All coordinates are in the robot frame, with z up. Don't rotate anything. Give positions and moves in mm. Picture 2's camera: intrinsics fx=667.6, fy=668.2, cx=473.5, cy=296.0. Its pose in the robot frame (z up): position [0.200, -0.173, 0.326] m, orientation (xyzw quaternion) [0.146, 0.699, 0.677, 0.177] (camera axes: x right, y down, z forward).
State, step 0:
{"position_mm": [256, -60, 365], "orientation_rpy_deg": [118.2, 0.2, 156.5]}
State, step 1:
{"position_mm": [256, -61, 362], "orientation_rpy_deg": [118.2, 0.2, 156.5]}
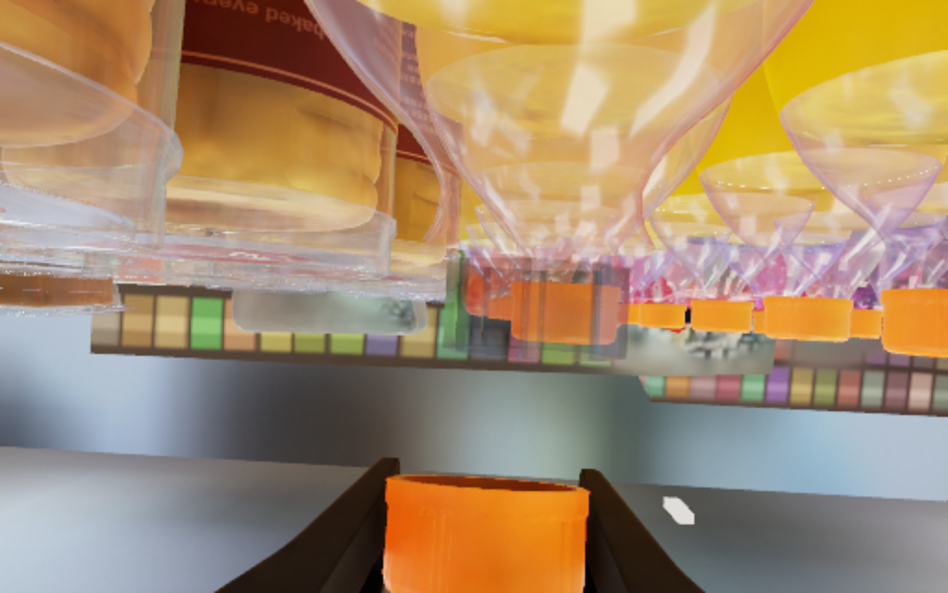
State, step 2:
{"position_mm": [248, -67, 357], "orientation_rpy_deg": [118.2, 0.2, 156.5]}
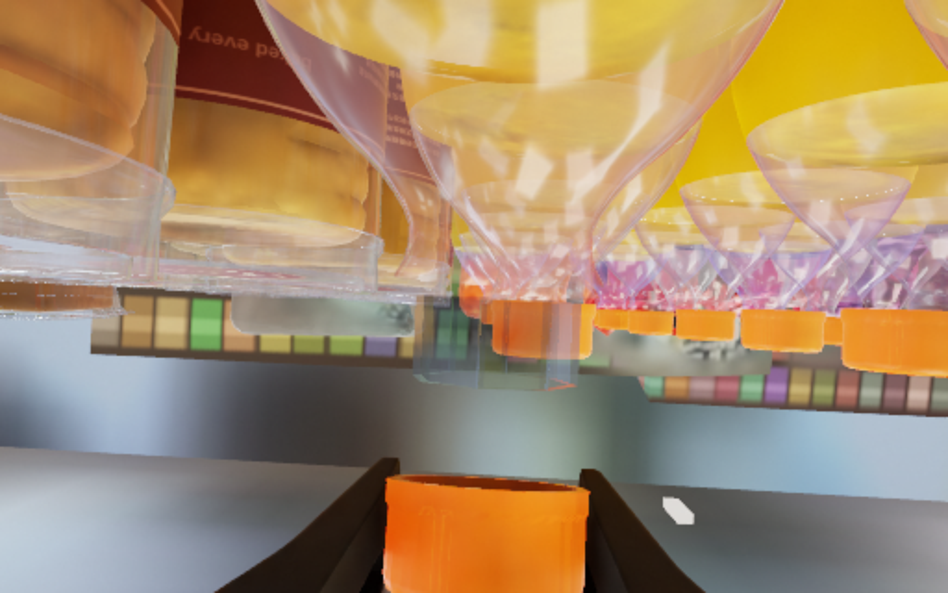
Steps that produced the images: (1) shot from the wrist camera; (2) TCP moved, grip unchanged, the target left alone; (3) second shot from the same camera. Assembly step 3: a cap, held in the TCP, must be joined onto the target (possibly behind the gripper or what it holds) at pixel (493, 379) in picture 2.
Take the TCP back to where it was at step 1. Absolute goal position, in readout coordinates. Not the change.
[256, -61, 362]
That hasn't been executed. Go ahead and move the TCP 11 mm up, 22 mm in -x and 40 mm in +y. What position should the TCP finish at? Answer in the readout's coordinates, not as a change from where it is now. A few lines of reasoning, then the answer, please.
Now at [248, -67, 357]
Move by [-22, 40, 11]
x: 248 - 22 = 226
y: -67 + 40 = -27
z: 357 + 11 = 368
Final answer: [226, -27, 368]
